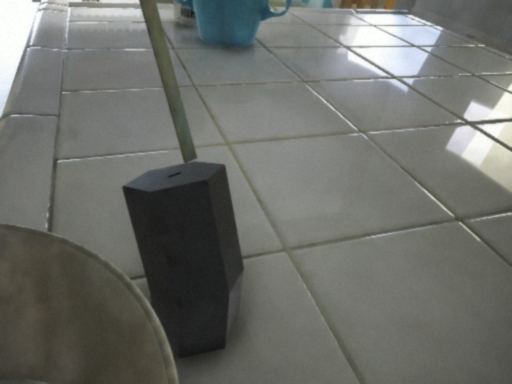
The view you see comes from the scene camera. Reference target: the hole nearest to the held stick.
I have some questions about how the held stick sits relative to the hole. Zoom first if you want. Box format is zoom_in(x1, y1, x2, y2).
zoom_in(110, 50, 250, 190)
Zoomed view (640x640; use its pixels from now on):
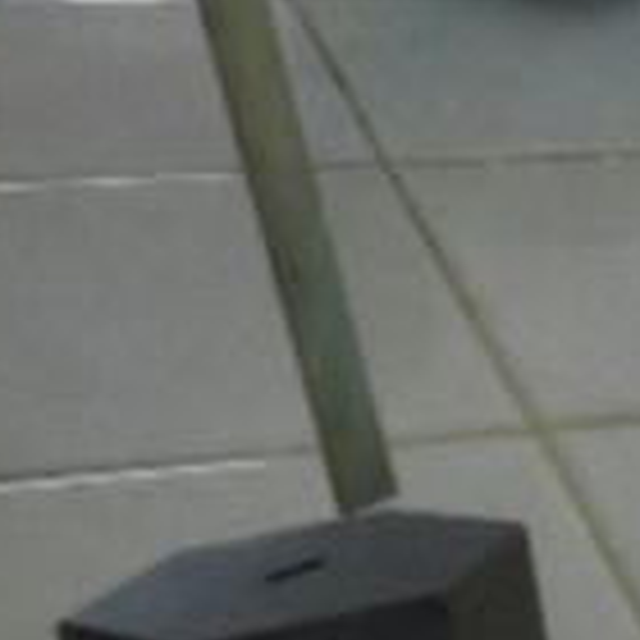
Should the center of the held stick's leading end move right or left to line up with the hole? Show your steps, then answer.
Leading end at (370, 504), hole at (296, 570)
Gap along the axis ≈ 5.0 mm
Pushed straight in, it lands at (383, 570)
Its miss has a component of 85.6 px right
Scale that way ≈ 13.54 px/mm
Offset = 85.6 / 13.54 = 6.3 mm
Answer: left
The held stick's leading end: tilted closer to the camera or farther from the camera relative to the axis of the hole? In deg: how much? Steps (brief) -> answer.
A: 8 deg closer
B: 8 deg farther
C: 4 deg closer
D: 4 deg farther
If it were straight, the held stick would be seen about 78° from end-on
It's seen about 74° from end-on
Its tail end leans 78 - 74 = 4° closer to the camera, so its leading end points farther from the camera
Answer: D
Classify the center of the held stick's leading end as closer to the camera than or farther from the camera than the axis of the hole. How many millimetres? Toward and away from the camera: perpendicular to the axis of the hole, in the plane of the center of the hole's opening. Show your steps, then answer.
Leading end at (370, 504), hole at (296, 570)
Gap along the axis ≈ 5.0 mm
Pushed straight in, it lands at (383, 570)
Its miss has a component of 17.1 px closer to the camera
Scale that way ≈ 3.14 px/mm
Offset = 17.1 / 3.14 = 5.4 mm
Answer: 5.4 mm closer
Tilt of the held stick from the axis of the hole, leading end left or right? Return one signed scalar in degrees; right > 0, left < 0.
+3
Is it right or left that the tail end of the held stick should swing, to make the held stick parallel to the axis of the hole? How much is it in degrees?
3 deg right
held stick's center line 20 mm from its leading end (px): (296, 233)
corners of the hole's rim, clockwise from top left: (258, 580), (318, 558), (333, 560), (272, 582)
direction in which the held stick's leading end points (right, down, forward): [0.19, 0.91, 0.38]
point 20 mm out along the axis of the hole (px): (237, 308)
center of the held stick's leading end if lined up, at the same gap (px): (281, 506)
